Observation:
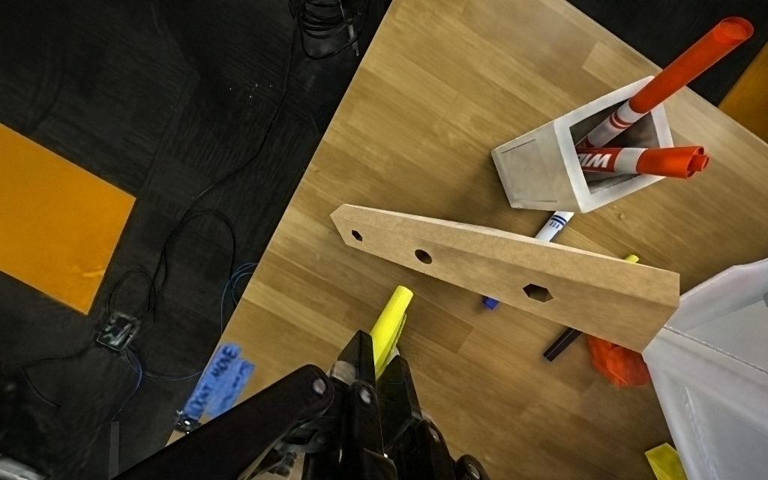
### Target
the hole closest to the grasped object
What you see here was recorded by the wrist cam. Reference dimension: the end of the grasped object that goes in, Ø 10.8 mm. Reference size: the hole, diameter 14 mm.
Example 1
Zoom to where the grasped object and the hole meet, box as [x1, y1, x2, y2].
[370, 240, 490, 360]
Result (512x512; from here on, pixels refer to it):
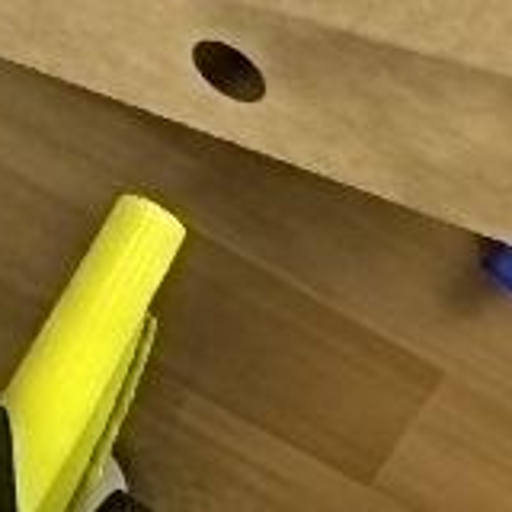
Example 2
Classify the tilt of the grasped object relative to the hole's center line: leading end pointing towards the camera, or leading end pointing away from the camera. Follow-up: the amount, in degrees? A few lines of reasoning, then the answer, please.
If it were straight, the grasped object would be seen about 67° from end-on
It's seen about 73° from end-on
Its rear end leans 73 - 67 = 6° away from the camera, so its leading end points towards the camera
Final answer: 6° towards
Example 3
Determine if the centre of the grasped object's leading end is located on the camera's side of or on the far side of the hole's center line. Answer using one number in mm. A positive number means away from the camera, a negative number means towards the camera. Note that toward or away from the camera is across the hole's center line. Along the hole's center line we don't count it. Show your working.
Leading end at (153, 214), hole at (228, 71)
Gap along the axis ≈ 31.0 mm
Pushed straight in, it lands at (262, 70)
Its miss has a component of 21.4 px towards the camera
Scale that way ≈ 3.27 px/mm
Offset = 21.4 / 3.27 = 6.5 mm
Final answer: -6.5
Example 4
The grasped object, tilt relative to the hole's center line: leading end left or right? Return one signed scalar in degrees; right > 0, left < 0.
-8
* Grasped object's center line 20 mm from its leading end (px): (84, 338)
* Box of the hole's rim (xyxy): [192, 40, 265, 102]
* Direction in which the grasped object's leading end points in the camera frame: [0.51, -0.76, 0.41]
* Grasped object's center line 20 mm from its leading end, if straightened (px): (70, 324)
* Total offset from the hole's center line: 7.7 mm
